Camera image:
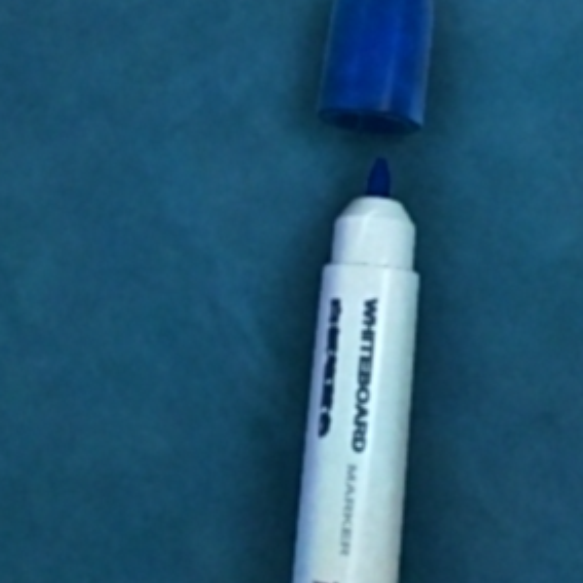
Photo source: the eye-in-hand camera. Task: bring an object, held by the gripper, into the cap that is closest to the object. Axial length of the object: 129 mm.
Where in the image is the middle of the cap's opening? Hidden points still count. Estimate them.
(368, 123)
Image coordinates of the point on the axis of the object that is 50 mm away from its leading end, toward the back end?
(356, 446)
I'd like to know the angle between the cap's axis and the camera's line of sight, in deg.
77 degrees
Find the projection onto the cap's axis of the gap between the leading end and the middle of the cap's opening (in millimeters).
7.1 mm
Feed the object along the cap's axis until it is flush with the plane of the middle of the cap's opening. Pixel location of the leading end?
(385, 120)
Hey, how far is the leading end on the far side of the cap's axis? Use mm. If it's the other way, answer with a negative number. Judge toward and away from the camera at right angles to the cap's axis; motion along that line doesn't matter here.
-4.3
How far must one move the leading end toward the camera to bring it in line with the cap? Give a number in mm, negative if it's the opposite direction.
-4.3
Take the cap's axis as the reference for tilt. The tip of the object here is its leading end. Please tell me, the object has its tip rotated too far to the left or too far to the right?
Too far to the left.
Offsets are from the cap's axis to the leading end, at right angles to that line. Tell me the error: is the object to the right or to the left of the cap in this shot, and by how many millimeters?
To the right, 3.0 millimeters
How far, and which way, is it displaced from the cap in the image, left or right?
3.0 mm right
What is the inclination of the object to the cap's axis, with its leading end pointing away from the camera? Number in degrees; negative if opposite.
6
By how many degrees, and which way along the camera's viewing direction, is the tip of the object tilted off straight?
6° away from the camera
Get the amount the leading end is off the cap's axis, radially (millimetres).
5.2 mm
